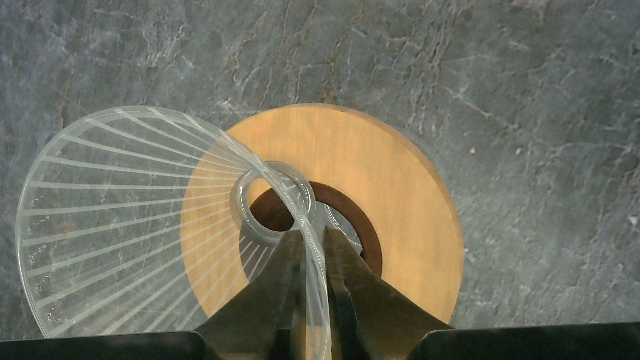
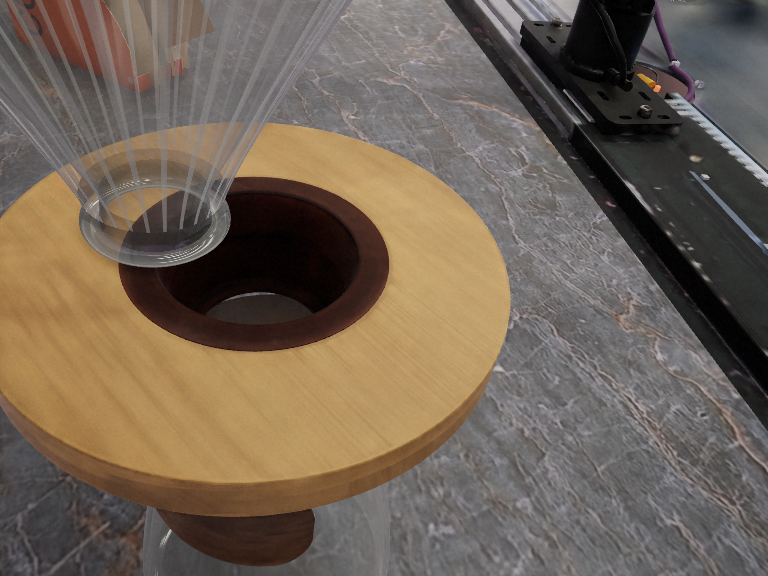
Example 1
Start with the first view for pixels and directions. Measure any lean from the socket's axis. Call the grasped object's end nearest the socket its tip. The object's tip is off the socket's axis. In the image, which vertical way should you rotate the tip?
Down
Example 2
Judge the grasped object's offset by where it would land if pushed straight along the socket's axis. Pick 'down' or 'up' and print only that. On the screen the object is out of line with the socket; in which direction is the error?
up
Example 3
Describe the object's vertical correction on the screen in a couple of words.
Move it down
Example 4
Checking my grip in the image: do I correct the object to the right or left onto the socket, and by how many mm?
Right, 12.3 mm
